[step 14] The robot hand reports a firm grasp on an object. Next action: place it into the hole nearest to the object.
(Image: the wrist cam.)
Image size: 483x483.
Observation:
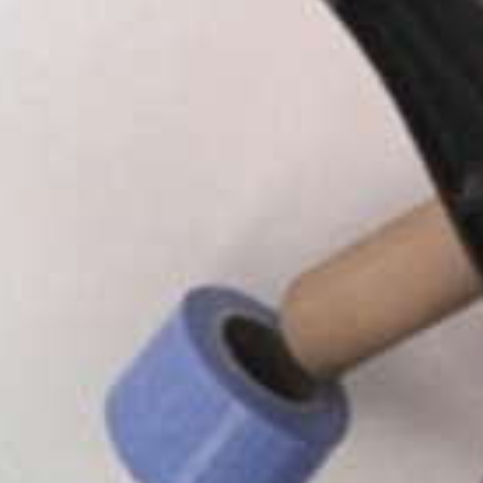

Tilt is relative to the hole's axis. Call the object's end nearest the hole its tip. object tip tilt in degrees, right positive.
-19
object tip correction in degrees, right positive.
19
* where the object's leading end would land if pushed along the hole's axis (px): (298, 346)
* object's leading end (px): (312, 328)
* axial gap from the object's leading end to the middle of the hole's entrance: 5.3 mm
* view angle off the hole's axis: 68 degrees
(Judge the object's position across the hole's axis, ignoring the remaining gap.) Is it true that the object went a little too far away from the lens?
Yes
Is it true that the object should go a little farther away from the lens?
No
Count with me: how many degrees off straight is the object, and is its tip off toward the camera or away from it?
20 degrees, away from the camera.
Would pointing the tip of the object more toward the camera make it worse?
No
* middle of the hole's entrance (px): (270, 358)
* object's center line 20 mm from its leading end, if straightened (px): (366, 261)
